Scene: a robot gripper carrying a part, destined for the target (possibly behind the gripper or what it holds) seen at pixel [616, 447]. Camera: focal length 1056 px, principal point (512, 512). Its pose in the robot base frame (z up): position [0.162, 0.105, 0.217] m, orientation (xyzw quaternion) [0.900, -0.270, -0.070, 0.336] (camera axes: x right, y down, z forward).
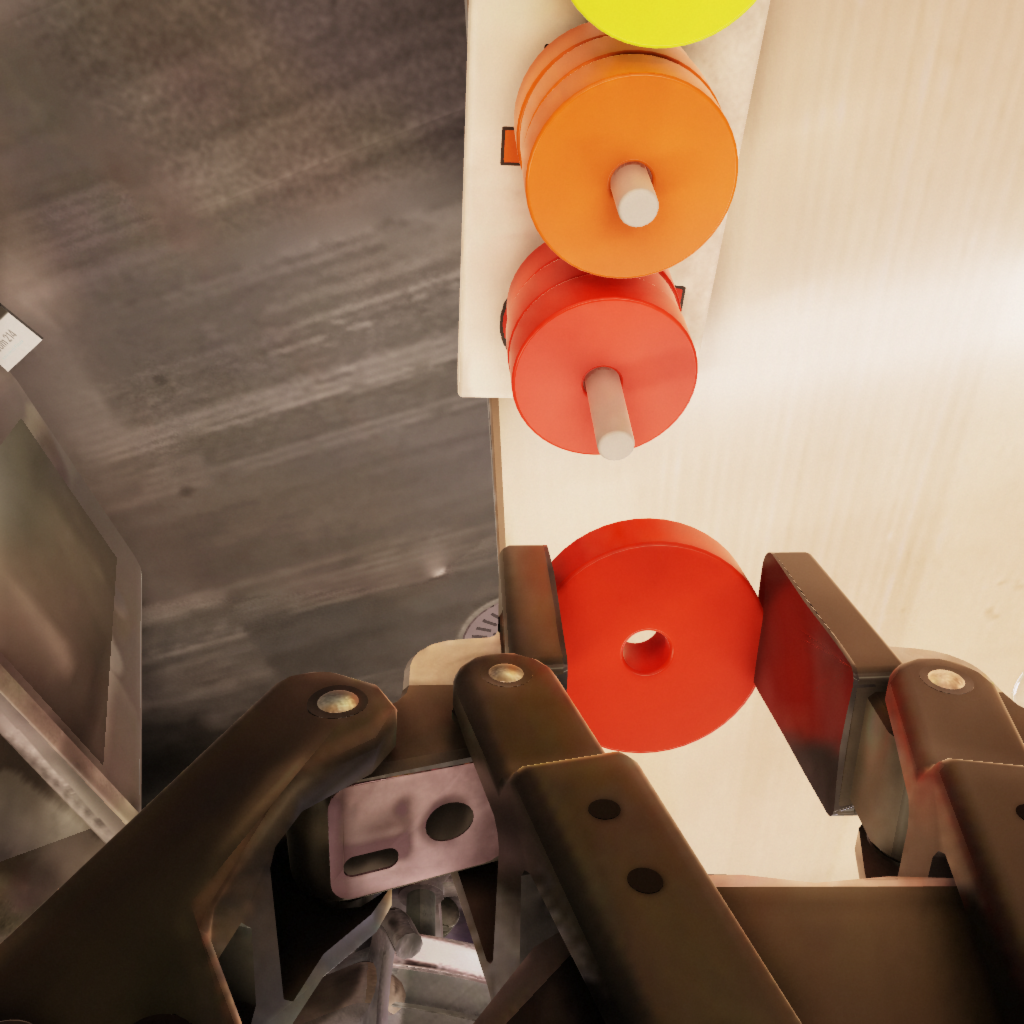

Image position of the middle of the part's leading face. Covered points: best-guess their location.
(639, 622)

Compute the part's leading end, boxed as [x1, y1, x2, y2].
[526, 517, 751, 719]

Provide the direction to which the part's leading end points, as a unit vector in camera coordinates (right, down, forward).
[-0.05, -0.37, 0.93]

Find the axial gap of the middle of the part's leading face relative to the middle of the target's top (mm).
35.2 mm

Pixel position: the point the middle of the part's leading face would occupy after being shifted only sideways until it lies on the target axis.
(645, 581)

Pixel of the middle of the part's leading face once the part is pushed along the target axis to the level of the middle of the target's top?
(611, 486)

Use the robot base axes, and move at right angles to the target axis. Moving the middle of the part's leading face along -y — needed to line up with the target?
No

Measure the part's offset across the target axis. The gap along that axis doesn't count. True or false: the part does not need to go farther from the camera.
True

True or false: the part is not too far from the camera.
False

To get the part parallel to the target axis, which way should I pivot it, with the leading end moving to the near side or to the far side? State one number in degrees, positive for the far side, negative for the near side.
-18

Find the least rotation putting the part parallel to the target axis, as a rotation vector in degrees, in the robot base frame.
[16, -10, 0]

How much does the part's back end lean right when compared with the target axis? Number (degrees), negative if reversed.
+4

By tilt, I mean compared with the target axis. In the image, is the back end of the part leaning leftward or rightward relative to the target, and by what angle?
Rightward, 4°

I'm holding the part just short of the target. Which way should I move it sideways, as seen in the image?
Right.

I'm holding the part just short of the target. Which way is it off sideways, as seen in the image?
Left.
